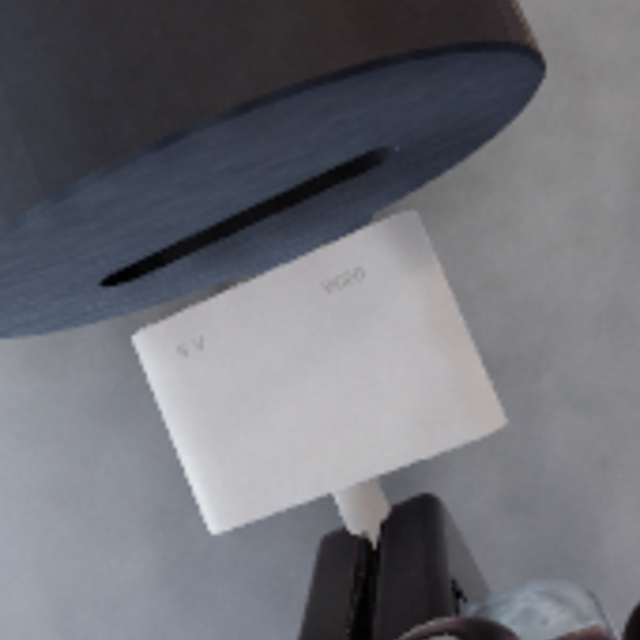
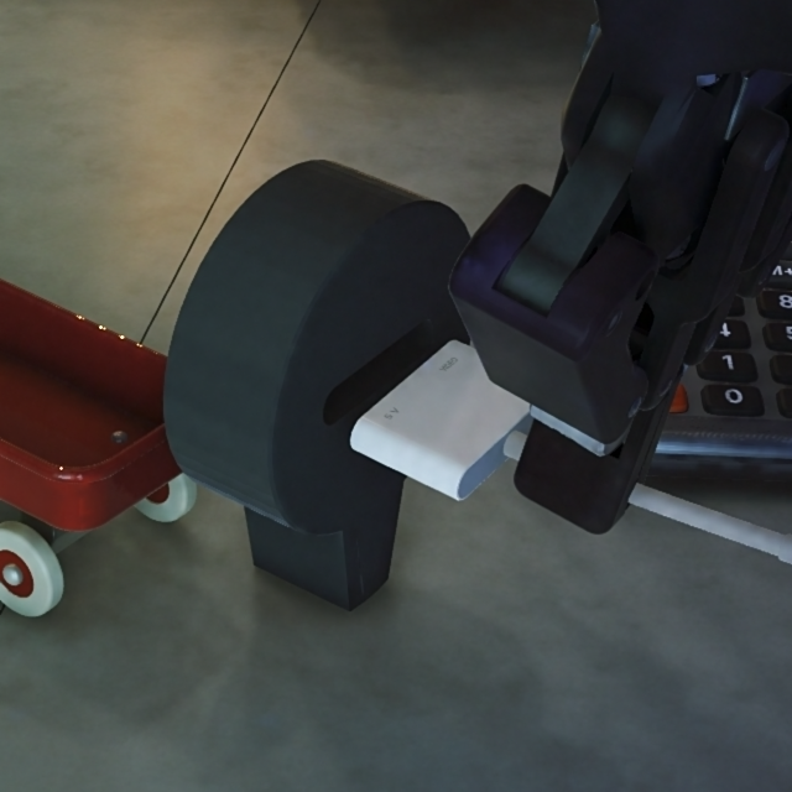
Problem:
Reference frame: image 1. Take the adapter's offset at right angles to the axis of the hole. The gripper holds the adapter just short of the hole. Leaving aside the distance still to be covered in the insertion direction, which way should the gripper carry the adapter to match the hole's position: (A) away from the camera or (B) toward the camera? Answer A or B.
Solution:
B
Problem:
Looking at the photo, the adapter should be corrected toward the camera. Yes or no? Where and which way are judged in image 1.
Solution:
Yes
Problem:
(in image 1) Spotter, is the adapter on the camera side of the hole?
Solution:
No
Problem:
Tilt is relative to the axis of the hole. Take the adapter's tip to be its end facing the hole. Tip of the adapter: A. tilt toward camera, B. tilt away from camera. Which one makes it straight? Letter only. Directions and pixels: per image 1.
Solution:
B
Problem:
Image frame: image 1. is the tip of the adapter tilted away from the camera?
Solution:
no
